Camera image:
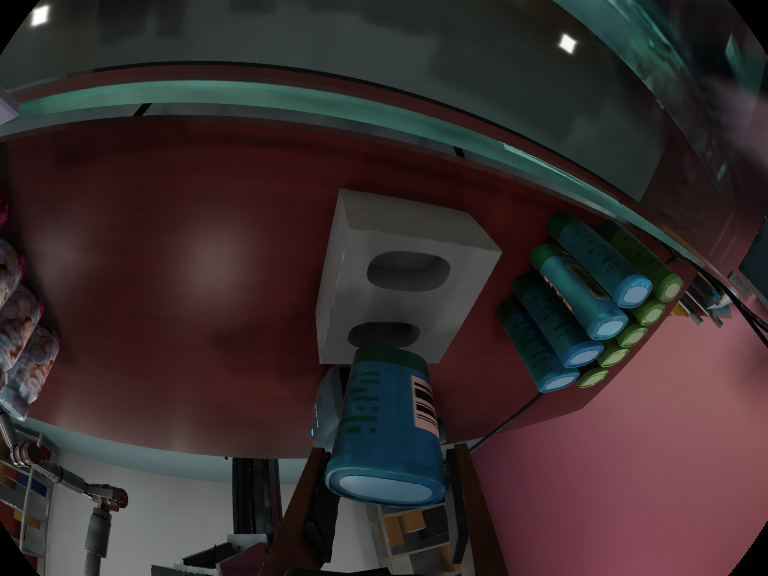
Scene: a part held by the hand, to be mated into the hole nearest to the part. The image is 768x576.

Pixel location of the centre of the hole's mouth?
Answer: (385, 336)
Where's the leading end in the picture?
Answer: (390, 365)
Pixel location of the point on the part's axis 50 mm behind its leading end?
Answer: (388, 433)
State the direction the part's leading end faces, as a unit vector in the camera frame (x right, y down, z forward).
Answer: [0.03, -0.31, 0.95]
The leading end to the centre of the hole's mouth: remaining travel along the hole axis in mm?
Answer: 15 mm
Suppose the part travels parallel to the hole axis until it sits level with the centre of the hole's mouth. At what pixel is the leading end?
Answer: (384, 343)
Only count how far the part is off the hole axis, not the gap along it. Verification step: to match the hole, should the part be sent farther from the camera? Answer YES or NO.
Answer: NO
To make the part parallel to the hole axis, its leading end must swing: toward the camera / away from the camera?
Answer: Toward
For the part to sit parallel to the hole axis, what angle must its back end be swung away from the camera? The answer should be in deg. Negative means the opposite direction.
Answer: 25
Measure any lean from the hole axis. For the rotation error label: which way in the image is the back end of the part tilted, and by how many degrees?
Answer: Left, 9°
